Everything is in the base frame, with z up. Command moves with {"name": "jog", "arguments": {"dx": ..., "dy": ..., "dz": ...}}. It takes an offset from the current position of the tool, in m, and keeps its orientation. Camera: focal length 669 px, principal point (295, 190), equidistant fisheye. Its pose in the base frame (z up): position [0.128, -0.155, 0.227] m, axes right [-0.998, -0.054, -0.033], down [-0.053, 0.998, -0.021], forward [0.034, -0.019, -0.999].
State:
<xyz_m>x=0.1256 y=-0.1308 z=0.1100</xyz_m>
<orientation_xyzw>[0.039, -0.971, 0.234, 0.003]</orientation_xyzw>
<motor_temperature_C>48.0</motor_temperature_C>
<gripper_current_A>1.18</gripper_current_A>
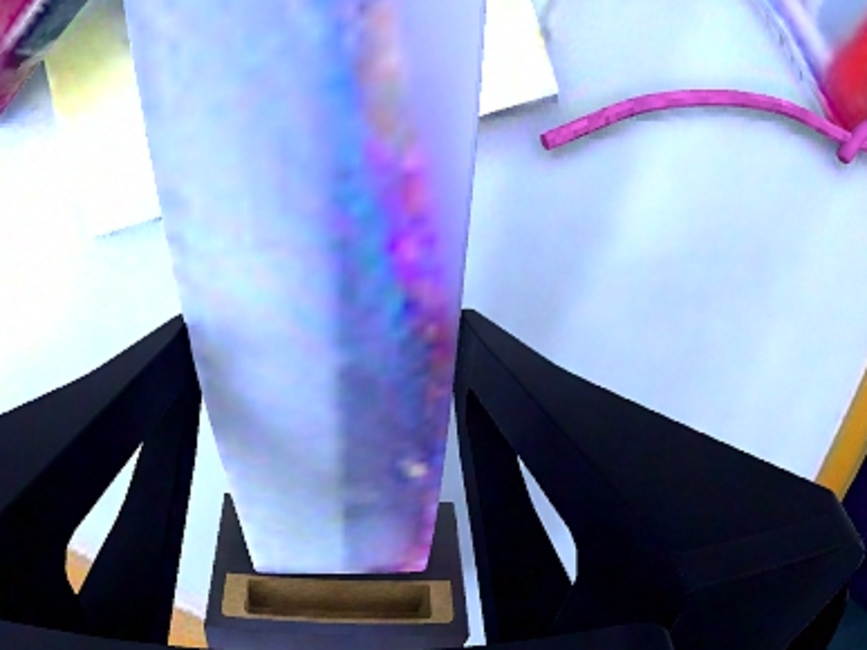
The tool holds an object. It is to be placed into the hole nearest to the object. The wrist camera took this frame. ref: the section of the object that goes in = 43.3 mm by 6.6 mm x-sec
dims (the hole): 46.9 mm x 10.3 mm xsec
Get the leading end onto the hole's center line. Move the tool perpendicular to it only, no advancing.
{"name": "jog", "arguments": {"dx": -0.0004, "dy": 0.0034, "dz": 0.0059}}
